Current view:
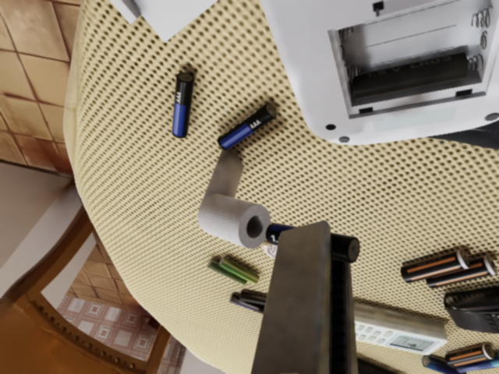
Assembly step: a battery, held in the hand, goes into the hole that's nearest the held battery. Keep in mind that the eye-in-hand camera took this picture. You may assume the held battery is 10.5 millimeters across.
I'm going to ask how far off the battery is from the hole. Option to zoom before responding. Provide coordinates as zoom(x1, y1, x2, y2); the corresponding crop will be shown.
zoom(200, 180, 300, 280)
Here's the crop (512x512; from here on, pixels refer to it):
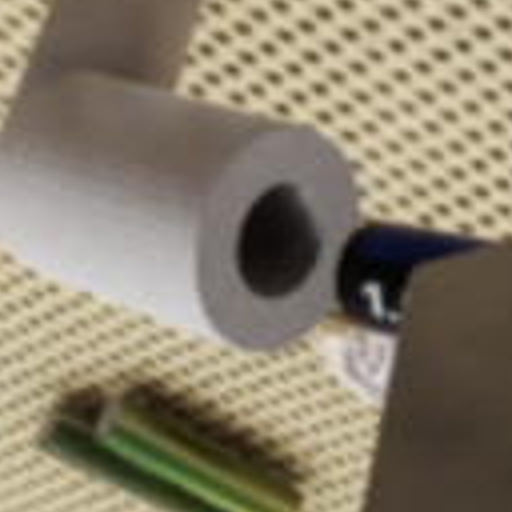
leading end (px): [368, 274]
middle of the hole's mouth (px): [281, 240]
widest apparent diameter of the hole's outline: 121 px
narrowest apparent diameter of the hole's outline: 83 px
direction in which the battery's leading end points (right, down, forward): [-0.70, -0.06, 0.71]
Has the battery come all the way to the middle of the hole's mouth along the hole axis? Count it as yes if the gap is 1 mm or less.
no
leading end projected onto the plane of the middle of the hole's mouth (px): [223, 227]
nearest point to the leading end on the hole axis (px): [426, 286]
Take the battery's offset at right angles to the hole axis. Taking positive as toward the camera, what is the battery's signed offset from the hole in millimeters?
+8.8 mm
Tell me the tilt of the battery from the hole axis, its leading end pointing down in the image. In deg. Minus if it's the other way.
+4.7
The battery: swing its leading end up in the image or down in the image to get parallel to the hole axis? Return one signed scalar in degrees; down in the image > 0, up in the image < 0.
-4.7
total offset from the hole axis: 8.8 mm
